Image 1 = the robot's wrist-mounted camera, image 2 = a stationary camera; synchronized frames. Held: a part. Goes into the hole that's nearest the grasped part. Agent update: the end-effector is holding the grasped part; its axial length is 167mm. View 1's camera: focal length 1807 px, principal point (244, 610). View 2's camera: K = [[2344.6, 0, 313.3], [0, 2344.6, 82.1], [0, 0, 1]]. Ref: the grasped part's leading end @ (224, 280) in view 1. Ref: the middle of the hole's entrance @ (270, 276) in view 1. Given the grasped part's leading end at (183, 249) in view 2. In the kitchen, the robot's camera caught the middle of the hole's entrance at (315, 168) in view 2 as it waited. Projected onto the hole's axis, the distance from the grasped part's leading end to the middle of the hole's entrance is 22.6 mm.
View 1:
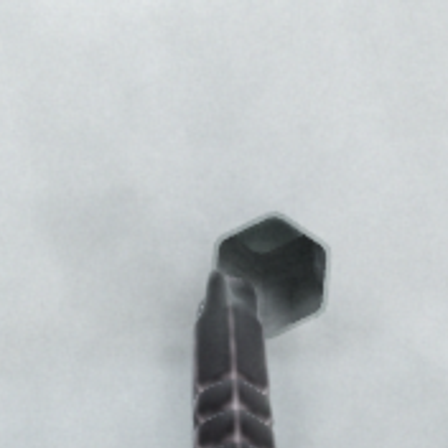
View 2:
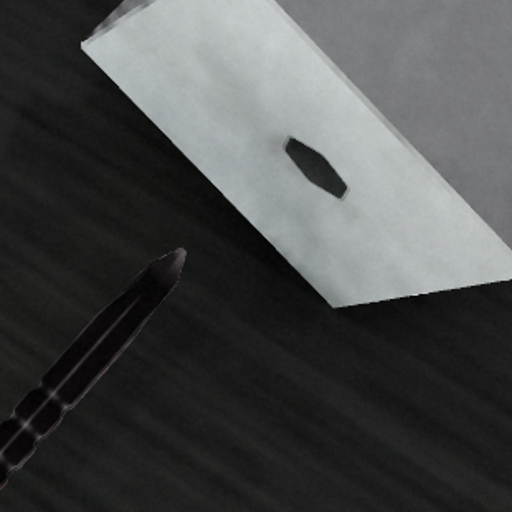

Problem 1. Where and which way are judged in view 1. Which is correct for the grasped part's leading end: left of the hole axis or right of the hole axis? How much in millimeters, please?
Left, 4 mm

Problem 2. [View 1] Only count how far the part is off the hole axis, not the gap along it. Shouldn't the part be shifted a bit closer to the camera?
No

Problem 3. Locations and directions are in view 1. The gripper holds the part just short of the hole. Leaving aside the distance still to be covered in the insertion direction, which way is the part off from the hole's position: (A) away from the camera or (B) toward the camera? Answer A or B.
B

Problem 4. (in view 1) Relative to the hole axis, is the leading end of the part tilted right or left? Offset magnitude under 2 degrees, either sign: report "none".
none

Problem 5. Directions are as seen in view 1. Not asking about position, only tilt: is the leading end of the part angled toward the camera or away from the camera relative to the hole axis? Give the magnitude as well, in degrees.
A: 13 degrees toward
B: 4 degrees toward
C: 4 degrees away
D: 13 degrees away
B

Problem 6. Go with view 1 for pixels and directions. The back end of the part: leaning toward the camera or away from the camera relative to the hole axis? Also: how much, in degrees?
Away, 4 degrees
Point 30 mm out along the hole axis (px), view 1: (279, 384)
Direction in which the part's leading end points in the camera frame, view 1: [-0.03, -0.52, 0.86]
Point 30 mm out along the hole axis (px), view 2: (168, 326)
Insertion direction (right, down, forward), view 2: [0.65, -0.68, 0.35]
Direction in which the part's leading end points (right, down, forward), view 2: [0.64, -0.72, 0.28]
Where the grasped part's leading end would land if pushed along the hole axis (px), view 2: (295, 130)
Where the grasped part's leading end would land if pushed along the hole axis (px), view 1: (224, 209)
